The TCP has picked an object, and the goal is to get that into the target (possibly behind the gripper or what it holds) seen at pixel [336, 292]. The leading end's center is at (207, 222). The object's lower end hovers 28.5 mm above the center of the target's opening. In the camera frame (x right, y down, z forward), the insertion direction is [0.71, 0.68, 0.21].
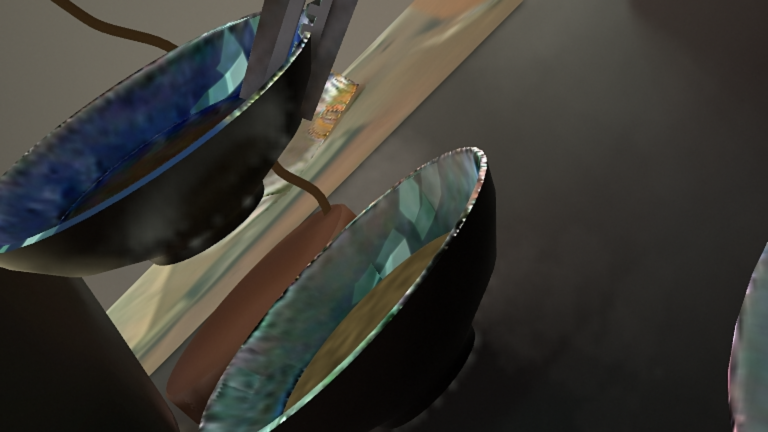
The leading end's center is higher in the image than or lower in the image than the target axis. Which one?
Lower

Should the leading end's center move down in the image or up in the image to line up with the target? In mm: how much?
7.5 mm up
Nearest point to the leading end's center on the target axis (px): (237, 200)

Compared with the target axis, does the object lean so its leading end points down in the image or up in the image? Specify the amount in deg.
11.6° down

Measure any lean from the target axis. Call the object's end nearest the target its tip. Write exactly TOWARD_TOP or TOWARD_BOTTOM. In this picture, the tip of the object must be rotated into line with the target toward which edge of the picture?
TOWARD_TOP

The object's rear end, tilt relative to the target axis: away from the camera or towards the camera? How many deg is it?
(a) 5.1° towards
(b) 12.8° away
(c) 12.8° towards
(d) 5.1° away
c

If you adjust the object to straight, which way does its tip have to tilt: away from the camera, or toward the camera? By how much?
Toward the camera, 12.8 degrees

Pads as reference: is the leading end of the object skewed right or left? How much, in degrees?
49.0° right
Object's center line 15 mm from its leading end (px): (168, 166)
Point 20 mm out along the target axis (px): (267, 228)
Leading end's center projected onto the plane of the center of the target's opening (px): (302, 309)

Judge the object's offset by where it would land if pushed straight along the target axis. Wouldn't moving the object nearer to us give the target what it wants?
Yes

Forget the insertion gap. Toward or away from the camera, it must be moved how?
Toward the camera
